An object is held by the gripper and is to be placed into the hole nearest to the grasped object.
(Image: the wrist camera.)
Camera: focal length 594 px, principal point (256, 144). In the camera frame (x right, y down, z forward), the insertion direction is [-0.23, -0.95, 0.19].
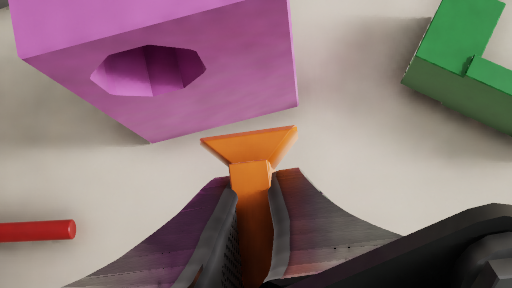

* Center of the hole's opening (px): (150, 73)
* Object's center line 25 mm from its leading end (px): (266, 260)
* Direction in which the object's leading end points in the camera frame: [-0.13, -0.99, 0.11]
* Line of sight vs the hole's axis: 71°
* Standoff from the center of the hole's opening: 20 mm
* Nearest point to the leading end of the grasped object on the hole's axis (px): (169, 161)
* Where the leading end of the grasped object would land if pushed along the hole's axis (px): (228, 43)
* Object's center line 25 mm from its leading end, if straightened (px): (280, 258)

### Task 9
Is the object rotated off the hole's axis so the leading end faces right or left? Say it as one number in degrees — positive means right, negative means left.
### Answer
6

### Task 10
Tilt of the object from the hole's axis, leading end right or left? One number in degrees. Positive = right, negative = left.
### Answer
6

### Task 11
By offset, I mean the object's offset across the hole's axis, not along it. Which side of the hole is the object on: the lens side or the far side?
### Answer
the lens side

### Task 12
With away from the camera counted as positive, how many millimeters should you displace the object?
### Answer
8 mm

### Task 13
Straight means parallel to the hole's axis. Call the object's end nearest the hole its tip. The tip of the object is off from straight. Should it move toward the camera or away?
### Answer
away

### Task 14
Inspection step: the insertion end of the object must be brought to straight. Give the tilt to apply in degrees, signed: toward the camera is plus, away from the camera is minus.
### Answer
-5°
